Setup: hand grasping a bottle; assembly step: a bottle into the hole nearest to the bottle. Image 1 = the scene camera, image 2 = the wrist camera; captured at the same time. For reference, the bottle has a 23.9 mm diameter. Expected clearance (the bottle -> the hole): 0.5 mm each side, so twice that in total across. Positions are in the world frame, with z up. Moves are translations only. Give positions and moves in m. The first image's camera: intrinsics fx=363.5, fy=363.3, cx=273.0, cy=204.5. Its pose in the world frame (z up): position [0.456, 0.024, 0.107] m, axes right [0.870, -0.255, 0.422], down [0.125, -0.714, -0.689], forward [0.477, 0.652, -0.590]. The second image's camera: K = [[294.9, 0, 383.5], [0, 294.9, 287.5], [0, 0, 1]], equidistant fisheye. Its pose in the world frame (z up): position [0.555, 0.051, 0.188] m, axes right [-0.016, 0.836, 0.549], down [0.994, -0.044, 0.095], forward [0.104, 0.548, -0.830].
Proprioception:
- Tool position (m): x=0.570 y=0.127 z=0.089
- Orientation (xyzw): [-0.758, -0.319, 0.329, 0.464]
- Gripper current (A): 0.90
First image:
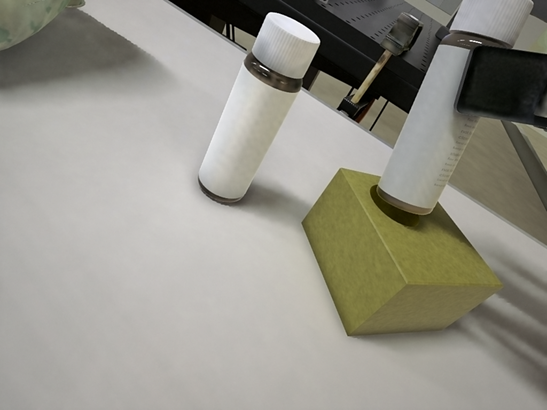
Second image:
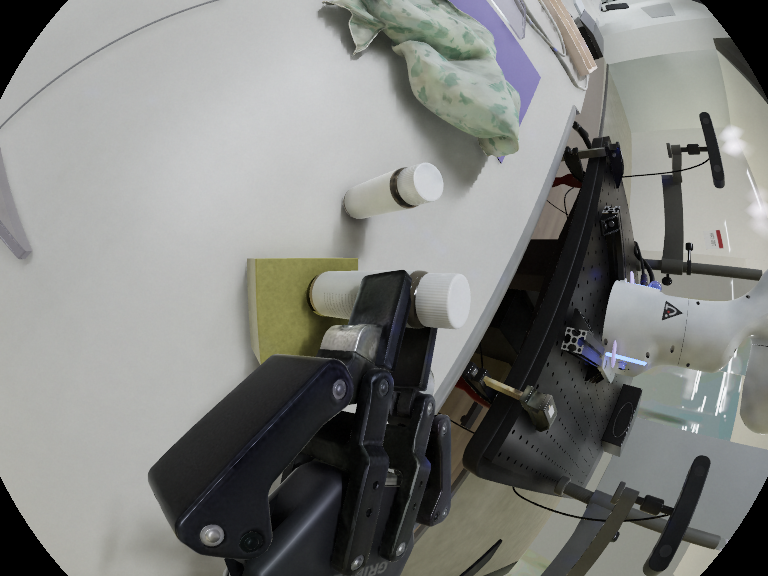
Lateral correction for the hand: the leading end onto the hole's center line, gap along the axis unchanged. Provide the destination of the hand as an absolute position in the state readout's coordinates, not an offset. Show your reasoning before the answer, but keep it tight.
Now at x=0.570 y=0.127 z=0.089
Move by x=0.001 y=0.003 z=0.000
x: 0.570 + 0.001 = 0.571
y: 0.127 + 0.003 = 0.130
z: 0.089 + 0.000 = 0.089
So: x=0.571 y=0.130 z=0.089

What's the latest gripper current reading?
0.90 A
